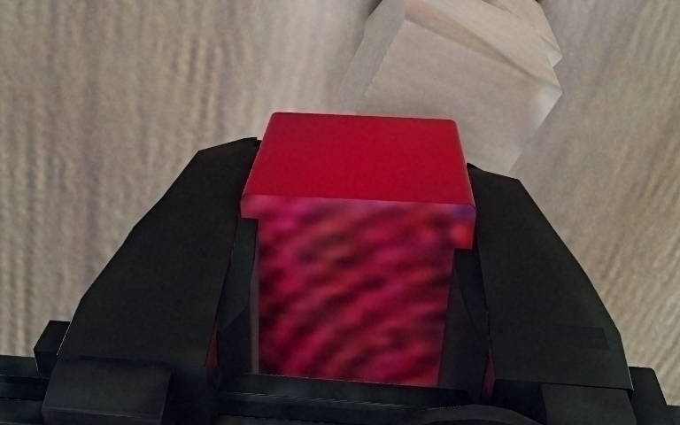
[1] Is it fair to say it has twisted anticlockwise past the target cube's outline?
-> Yes
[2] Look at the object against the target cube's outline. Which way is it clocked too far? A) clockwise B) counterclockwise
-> B
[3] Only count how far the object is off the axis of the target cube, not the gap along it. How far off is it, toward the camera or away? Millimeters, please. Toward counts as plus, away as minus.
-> -3.9 mm
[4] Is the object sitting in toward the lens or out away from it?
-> out
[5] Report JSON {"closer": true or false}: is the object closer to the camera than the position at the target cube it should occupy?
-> {"closer": false}
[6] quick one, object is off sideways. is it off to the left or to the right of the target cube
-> to the left
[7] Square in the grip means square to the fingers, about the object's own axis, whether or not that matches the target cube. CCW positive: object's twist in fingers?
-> +2°
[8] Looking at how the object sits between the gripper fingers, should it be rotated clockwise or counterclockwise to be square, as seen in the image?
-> Clockwise
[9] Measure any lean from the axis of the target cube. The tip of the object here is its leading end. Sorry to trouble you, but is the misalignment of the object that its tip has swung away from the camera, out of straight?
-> Yes
